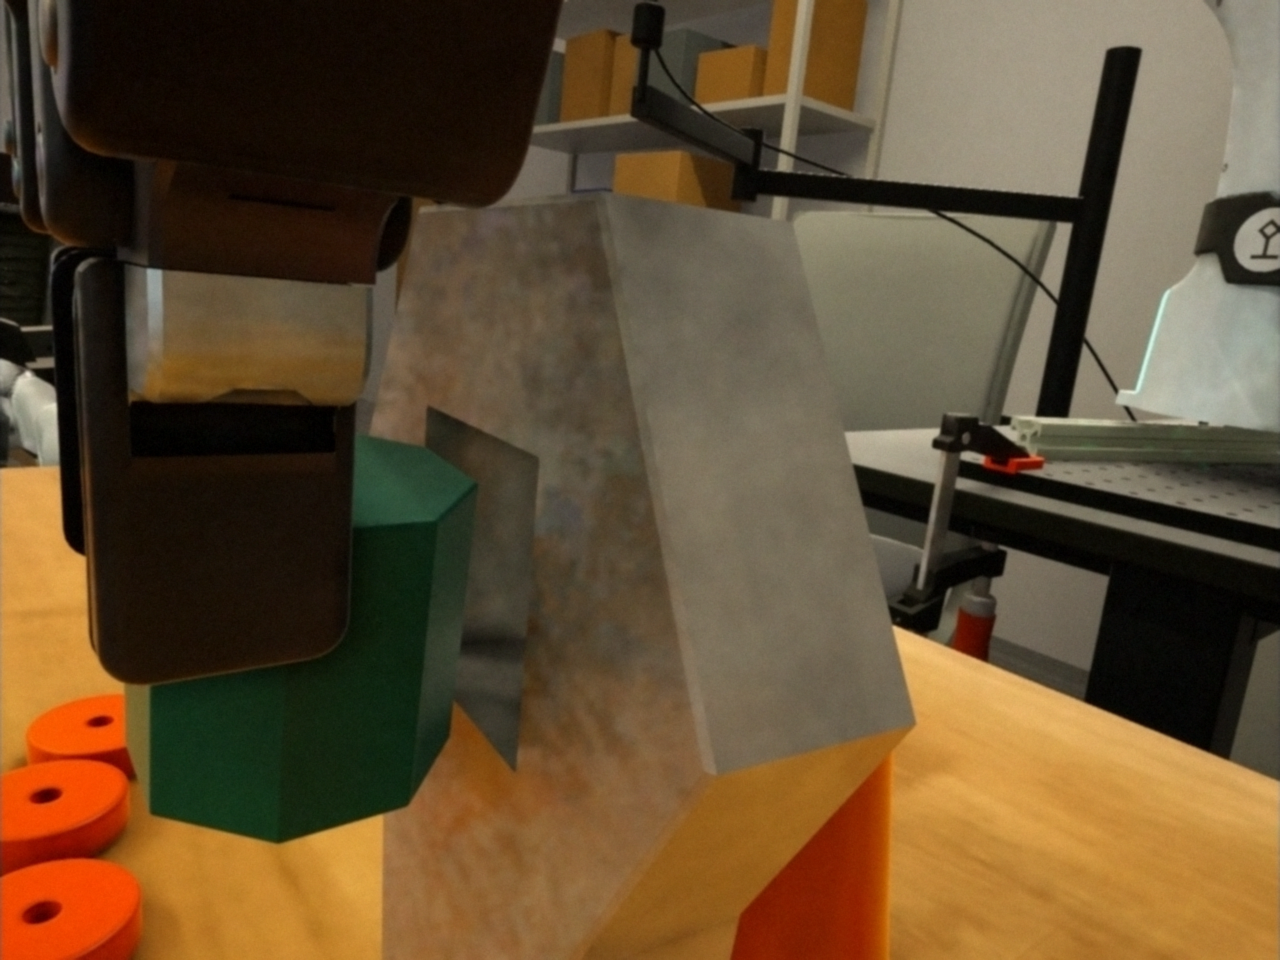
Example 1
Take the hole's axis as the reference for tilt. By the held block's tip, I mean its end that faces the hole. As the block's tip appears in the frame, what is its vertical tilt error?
Tip tilted up
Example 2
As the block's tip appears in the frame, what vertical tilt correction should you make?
Tip tilted down
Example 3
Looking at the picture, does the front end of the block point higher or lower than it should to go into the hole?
higher
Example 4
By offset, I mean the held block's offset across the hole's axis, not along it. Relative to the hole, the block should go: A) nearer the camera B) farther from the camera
A
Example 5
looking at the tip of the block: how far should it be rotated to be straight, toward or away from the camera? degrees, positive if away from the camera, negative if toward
-6.2°
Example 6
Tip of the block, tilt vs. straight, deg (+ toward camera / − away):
-6.2°
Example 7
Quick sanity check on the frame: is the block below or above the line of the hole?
Below
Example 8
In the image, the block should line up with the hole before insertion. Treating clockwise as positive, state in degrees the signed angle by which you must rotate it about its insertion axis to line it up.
-6.4°
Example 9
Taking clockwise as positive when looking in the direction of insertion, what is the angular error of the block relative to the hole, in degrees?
6.4°
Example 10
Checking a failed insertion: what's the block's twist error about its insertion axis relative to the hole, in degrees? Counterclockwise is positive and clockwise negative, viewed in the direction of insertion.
-6.4°
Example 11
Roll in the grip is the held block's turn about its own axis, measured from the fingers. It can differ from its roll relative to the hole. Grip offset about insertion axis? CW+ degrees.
+6.1°
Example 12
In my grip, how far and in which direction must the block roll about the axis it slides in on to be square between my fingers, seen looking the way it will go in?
6.1° counterclockwise
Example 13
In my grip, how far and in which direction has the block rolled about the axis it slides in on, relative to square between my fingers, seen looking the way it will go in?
6.1° clockwise
